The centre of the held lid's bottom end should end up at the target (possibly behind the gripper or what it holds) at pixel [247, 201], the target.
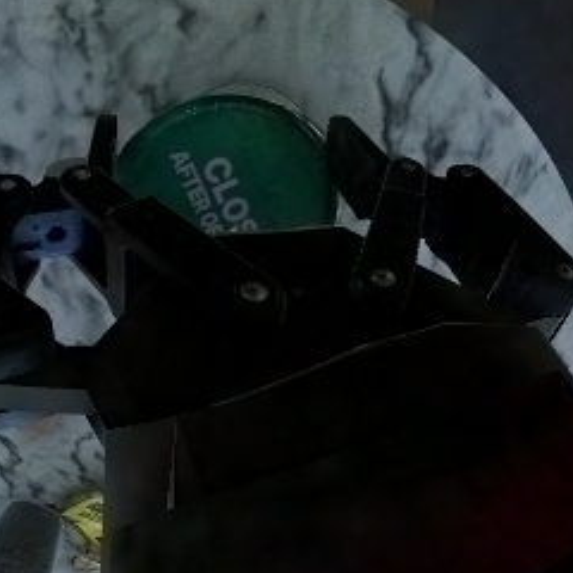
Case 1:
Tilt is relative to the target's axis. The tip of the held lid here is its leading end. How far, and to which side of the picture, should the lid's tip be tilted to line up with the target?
11° to the right
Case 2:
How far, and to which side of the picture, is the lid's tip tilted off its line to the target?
11° to the left
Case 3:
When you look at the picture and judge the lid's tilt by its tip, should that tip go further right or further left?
The tip should go further right.
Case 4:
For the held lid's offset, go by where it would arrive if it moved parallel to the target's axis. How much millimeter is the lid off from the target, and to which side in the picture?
10.3 mm to the left
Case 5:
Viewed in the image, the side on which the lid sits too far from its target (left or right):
Left
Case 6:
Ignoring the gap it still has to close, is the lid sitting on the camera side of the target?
Yes
